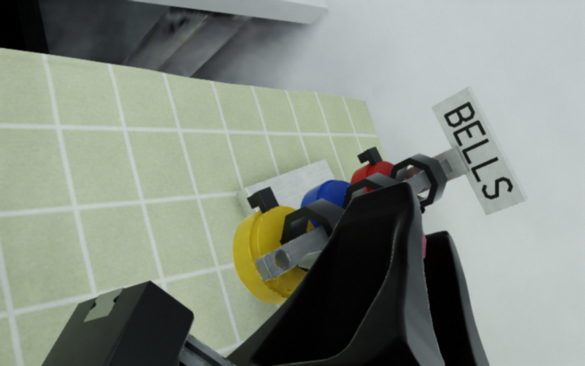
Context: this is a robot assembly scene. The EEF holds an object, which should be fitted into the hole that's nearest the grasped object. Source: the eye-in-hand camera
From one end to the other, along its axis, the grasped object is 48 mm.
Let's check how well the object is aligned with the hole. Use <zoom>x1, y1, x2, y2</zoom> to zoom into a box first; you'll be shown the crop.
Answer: <zoom>220, 210, 320, 310</zoom>
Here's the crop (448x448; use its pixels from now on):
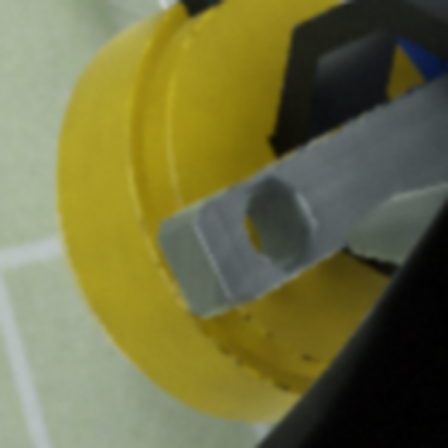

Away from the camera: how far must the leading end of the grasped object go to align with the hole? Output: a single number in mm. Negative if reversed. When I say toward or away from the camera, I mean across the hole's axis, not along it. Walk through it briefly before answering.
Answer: Leading end at [352, 240], hole at [279, 223]
Gap along the axis ≈ 9.1 mm
Pushed straight in, it lands at [278, 269]
Its miss has a component of 17.3 px towards the camera
Scale that way ≈ 8.59 px/mm
Offset = 17.3 / 8.59 = 2.0 mm
Final answer: 2.0

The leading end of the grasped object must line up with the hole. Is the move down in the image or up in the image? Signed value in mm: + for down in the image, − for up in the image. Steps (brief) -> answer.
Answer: Leading end at [352, 240], hole at [279, 223]
Gap along the axis ≈ 9.1 mm
Pushed straight in, it lands at [278, 269]
Its miss has a component of 42.0 px down in the image
Scale that way ≈ 12.03 px/mm
Offset = 42.0 / 12.03 = 3.5 mm
Final answer: -3.5

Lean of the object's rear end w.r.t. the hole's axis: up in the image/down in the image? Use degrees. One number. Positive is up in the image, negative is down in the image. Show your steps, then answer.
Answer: Leading end at [352, 240]
10 mm back along its center line: [444, 219]
If it were straight, that would be at [439, 206]
The difference has a component of 13.8 px down in the image
At about 12.98 px/mm, that's 13.8 / 12.98 = 1.1 mm
Its rear end leans asin(1.1 / 10) = 6° that way, so its leading end points up in the image
Final answer: -6
